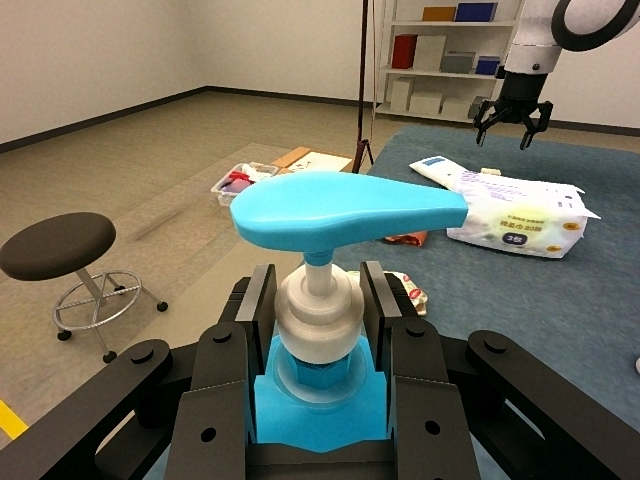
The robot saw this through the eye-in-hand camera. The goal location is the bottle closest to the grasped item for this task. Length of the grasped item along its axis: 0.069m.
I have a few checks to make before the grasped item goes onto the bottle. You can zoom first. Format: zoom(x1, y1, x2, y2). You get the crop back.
zoom(80, 90, 450, 460)
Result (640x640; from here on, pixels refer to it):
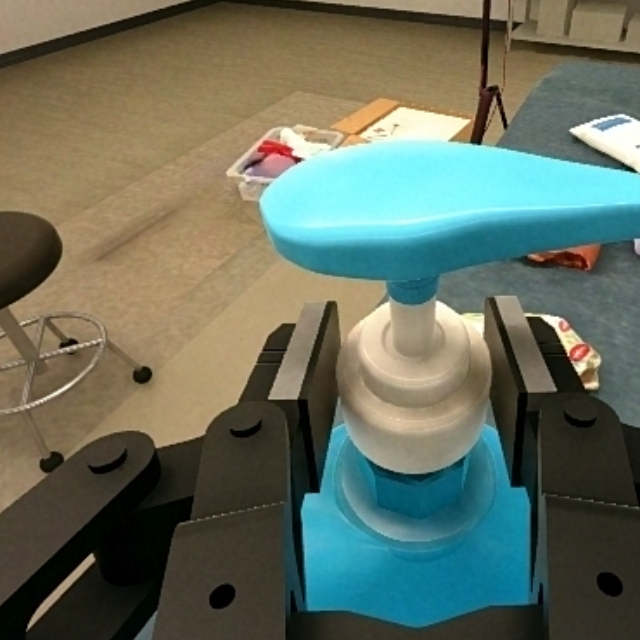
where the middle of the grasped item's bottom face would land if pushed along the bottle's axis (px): (415, 423)
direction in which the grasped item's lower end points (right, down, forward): [0.01, 0.71, 0.71]
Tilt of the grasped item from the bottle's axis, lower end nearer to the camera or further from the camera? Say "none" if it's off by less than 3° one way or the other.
further
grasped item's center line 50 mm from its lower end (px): (411, 259)
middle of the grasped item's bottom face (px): (414, 402)
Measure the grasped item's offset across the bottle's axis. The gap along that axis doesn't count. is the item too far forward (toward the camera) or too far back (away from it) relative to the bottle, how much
too far back, 2 mm
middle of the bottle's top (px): (414, 431)
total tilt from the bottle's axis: 6.7°
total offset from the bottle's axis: 2 mm
